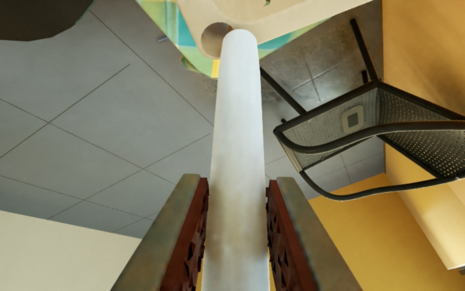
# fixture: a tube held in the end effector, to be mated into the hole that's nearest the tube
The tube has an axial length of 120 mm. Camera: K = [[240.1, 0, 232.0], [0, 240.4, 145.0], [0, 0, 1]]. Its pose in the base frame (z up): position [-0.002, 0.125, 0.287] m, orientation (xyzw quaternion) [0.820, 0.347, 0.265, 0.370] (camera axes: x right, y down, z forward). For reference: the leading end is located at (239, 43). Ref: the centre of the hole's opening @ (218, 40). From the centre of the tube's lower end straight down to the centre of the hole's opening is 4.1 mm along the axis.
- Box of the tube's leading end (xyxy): [222, 28, 256, 57]
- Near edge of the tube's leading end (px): (235, 28)
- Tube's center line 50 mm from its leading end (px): (237, 143)
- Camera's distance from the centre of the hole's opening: 11.8 cm
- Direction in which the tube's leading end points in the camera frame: [0.03, -0.88, 0.47]
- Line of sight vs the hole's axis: 30 deg
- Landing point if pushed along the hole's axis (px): (237, 38)
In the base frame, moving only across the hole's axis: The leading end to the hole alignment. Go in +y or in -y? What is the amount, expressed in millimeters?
-y, 6.7 mm
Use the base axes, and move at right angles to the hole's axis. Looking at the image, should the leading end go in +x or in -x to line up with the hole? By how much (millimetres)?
-x, 5.6 mm
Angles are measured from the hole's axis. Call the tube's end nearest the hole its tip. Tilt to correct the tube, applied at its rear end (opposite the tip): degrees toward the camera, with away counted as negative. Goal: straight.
5°
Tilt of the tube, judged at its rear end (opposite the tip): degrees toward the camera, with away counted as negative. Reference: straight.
-5°
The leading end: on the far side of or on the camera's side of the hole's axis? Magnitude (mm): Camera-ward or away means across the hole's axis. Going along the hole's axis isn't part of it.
Far side, 2.5 mm
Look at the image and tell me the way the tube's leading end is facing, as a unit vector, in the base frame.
[0.01, 0.25, -0.97]
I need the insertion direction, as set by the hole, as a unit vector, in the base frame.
[0.00, 0.00, -1.00]
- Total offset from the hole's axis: 8.7 mm
